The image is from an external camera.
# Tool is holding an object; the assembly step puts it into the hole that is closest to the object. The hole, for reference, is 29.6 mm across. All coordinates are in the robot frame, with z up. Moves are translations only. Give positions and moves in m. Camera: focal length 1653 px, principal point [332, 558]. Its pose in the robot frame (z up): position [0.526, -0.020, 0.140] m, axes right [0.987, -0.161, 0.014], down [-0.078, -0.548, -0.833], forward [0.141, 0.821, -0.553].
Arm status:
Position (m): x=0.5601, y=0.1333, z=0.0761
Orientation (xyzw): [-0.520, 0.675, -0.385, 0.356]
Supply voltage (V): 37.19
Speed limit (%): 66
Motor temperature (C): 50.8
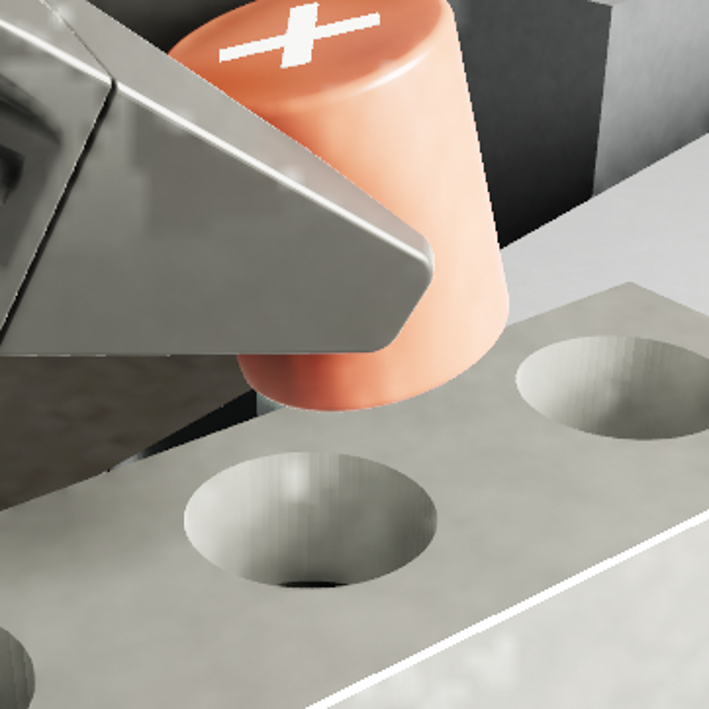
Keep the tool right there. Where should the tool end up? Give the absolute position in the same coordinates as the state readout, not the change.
x=0.5601, y=0.1333, z=0.0761
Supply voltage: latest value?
37.19 V
